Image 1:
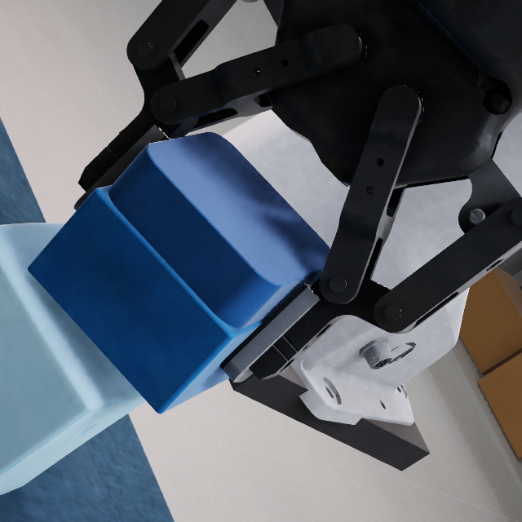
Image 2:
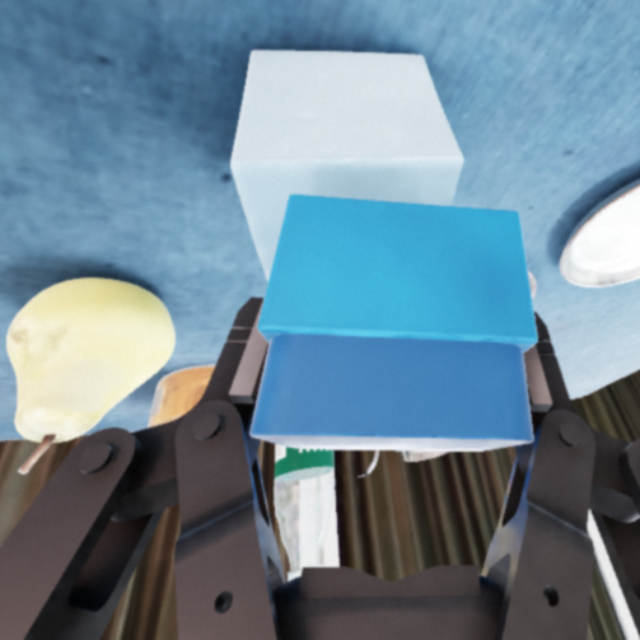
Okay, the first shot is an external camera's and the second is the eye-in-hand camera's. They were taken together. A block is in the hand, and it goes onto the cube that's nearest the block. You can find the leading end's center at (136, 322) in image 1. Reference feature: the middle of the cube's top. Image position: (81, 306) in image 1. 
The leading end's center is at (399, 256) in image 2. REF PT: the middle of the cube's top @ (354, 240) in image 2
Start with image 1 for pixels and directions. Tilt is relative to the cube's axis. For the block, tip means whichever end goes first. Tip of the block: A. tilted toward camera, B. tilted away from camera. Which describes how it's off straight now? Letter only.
B
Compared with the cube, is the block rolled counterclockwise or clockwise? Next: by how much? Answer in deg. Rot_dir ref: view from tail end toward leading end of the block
2° counterclockwise
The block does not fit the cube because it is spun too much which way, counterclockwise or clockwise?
counterclockwise
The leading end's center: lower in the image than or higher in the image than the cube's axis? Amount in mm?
14.7 mm lower
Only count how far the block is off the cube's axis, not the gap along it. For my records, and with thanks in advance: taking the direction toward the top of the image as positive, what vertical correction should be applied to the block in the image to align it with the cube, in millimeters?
+14.7 mm
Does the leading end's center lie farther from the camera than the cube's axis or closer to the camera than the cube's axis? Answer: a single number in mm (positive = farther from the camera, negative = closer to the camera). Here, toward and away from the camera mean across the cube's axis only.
+1.6
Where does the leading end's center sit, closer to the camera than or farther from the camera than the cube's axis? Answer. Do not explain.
Farther
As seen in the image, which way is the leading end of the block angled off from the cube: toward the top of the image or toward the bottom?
bottom
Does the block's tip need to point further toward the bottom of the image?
No
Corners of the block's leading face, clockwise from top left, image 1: (25, 268), (116, 240), (239, 373), (158, 415)
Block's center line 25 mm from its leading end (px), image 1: (184, 270)
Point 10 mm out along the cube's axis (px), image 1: (105, 289)
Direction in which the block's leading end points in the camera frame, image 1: [-0.63, 0.68, 0.37]
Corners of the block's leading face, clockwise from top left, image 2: (287, 192), (521, 210), (470, 297), (316, 288)
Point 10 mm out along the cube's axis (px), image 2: (356, 263)
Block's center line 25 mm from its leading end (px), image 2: (396, 330)
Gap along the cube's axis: 11.7 mm
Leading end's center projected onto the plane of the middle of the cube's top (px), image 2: (394, 230)
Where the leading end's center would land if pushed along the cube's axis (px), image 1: (108, 342)
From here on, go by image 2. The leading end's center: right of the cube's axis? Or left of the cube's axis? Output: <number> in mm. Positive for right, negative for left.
+14.6
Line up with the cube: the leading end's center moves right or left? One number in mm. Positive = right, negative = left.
-14.6
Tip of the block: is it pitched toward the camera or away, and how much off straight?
Toward, 7°
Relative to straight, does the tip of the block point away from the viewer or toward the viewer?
toward
